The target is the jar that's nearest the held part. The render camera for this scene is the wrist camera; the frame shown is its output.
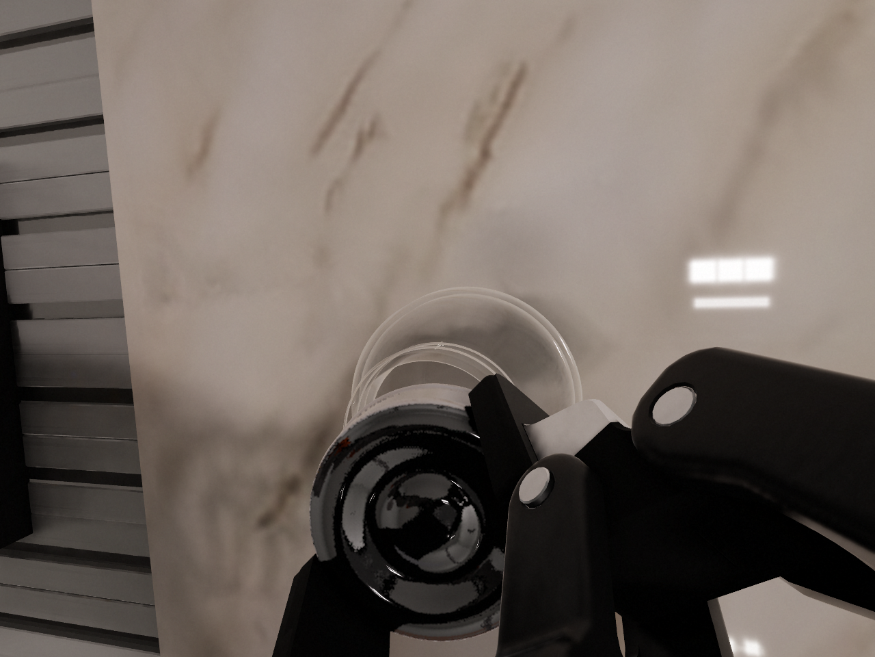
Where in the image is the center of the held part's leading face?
[437, 497]

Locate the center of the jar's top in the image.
[427, 444]

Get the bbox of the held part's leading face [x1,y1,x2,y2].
[325, 382, 556, 605]

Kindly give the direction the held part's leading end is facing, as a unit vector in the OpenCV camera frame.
[0.14, -0.11, 0.98]

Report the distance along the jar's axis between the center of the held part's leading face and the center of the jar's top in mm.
13.9 mm

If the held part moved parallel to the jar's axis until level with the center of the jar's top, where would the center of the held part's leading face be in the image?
[451, 474]

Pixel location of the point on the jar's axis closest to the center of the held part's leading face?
[411, 464]

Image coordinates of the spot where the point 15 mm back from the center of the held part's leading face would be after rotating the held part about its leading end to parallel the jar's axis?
[418, 528]

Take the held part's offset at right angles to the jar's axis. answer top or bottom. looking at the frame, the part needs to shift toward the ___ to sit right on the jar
top

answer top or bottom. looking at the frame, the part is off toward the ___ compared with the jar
bottom

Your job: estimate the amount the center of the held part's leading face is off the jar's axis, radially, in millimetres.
9.5 mm
